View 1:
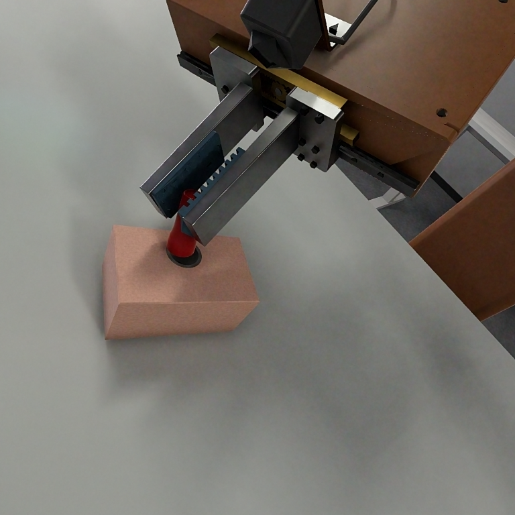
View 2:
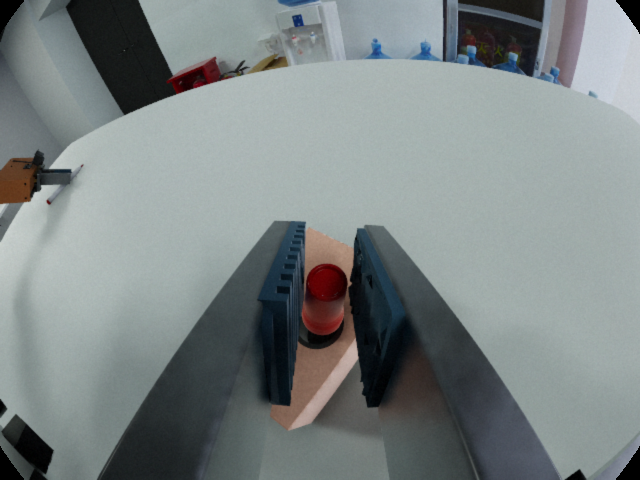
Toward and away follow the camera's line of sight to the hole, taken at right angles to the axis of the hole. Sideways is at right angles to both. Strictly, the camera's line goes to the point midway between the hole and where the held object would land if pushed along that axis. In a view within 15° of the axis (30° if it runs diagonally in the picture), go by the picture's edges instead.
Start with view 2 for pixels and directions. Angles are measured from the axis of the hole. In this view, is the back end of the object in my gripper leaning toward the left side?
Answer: No
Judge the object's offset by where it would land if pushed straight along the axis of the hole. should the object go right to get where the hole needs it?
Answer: no
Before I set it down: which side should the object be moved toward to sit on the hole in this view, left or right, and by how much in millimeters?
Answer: Left, 2.9 millimeters
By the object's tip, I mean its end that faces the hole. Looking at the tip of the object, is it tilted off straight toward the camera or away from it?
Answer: Away
